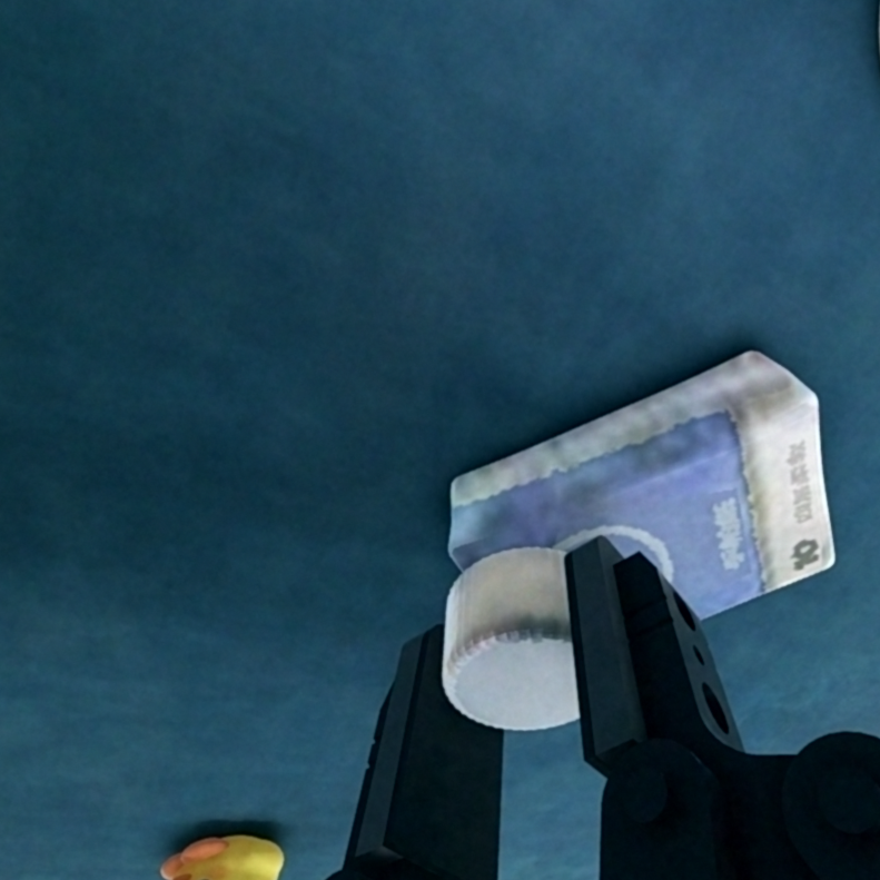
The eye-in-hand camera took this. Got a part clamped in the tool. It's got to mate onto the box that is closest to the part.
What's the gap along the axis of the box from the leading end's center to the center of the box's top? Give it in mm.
8.3 mm

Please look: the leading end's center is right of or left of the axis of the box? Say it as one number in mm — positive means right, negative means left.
-27.5

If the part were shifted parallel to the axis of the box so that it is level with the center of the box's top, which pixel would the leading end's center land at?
[521, 570]

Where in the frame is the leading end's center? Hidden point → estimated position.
[528, 603]

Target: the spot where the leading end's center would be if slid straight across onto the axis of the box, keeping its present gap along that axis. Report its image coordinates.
[675, 595]

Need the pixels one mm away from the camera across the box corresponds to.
3.1

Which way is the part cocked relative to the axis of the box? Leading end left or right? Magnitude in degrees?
6° right

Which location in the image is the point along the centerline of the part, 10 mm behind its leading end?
[530, 649]

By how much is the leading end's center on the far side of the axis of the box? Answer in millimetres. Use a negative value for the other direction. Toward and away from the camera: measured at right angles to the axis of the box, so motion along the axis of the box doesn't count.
-11.8

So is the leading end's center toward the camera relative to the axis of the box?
Yes

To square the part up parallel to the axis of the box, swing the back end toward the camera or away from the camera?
Away

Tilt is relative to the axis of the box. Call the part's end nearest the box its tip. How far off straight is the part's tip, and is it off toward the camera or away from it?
2°, away from the camera

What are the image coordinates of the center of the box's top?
[661, 564]
